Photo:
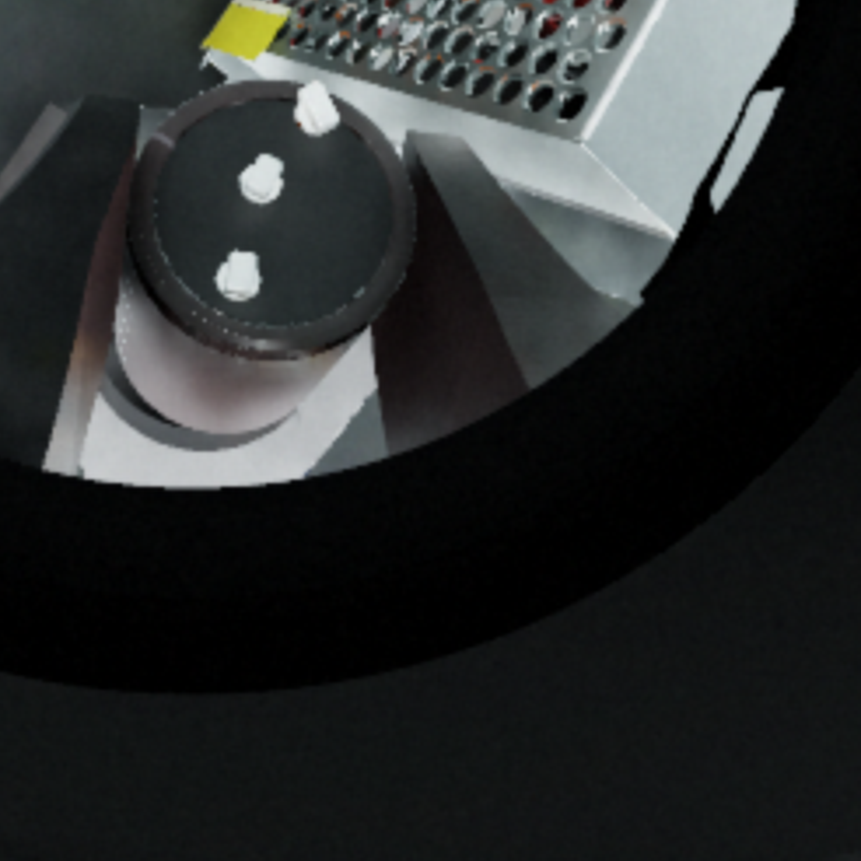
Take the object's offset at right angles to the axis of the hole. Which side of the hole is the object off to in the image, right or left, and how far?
Right, 2.4 mm
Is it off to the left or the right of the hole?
right
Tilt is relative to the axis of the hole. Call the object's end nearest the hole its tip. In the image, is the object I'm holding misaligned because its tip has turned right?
No
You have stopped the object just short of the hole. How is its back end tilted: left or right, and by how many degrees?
Right, 5°
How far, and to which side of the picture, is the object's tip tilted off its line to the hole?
5° to the left
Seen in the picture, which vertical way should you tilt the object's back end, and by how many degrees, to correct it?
Down, 25°
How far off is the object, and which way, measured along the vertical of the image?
2.5 mm toward the top
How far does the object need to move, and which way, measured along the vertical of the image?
2.5 mm toward the bottom
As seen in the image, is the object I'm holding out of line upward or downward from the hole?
upward
